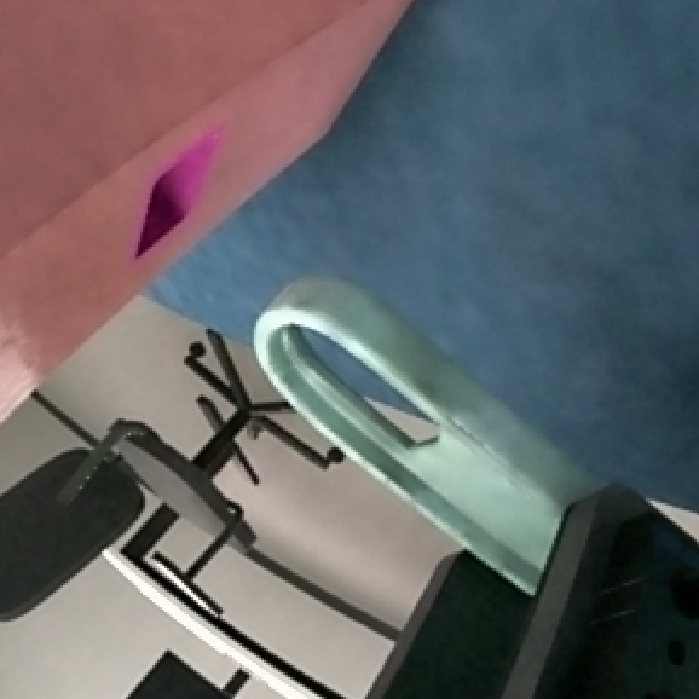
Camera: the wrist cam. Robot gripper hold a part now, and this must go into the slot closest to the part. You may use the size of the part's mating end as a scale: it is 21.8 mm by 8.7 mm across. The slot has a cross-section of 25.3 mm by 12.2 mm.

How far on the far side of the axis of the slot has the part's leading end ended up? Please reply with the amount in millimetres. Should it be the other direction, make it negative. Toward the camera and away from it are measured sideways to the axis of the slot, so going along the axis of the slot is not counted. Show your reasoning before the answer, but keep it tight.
Leading end at (273, 301), slot at (173, 200)
Gap along the axis ≈ 21.0 mm
Pushed straight in, it lands at (164, 193)
Its miss has a component of 11.1 px closer to the camera
Scale that way ≈ 1.84 px/mm
Offset = 11.1 / 1.84 = 6.0 mm
=> -6.0

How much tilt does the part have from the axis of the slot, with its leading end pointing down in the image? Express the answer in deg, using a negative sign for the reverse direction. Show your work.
Leading end at (273, 301)
30 mm back along its center line: (441, 444)
If it were straight, that would be at (438, 447)
The difference has a component of 5.0 px up in the image
At about 7.22 px/mm, that's 5.0 / 7.22 = 0.7 mm
Its tail end leans asin(0.7 / 30) = 1° that way, so its leading end points down in the image
=> 1

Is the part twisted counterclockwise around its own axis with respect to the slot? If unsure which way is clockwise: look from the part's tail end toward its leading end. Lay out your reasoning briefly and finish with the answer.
Across its leading end, its midline runs from (255, 318) to (289, 284)
Matched to the slot, that would run from (253, 321) to (291, 281)
So it's rolled about 12° clockwise
=> No

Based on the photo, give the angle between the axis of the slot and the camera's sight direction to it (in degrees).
75

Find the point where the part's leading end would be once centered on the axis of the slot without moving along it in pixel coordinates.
(275, 301)

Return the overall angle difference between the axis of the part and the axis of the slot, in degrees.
1
